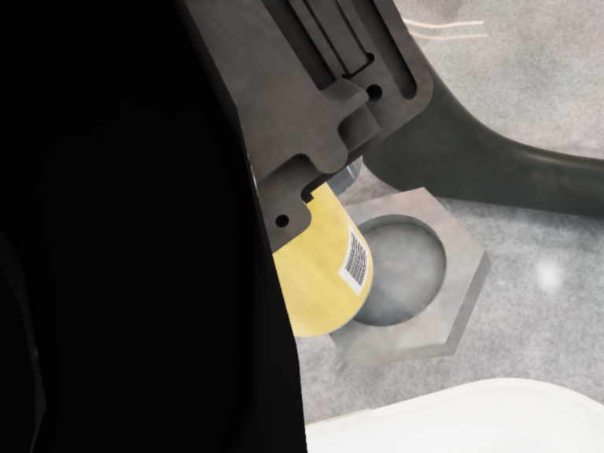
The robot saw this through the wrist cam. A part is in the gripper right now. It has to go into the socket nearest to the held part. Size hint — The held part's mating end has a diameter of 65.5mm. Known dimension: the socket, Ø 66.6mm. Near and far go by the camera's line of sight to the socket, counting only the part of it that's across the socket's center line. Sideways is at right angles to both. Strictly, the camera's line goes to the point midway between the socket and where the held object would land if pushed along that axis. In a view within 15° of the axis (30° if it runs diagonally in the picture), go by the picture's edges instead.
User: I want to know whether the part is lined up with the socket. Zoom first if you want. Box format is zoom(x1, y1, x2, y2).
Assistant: zoom(190, 80, 530, 420)
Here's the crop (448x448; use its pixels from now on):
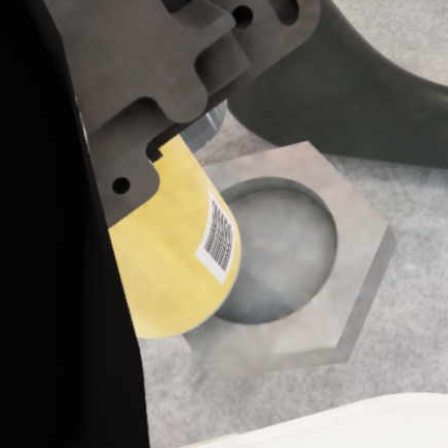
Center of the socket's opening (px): [256, 247]
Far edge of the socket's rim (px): [210, 200]
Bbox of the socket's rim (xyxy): [182, 176, 337, 324]
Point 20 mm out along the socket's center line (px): [240, 226]
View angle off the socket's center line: 30.2°
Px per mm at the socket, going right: 2.4
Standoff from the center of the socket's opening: 28.6 mm
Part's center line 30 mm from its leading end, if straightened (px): [125, 224]
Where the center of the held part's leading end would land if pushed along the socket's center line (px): [189, 283]
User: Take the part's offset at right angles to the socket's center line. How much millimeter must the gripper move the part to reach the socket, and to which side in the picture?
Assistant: 31.2 mm to the right
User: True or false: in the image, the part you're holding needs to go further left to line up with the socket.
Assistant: False
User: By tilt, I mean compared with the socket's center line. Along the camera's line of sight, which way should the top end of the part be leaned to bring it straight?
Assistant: Away from the camera
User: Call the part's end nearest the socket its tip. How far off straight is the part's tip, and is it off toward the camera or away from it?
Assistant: 5.6°, away from the camera
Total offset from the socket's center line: 32.5 mm
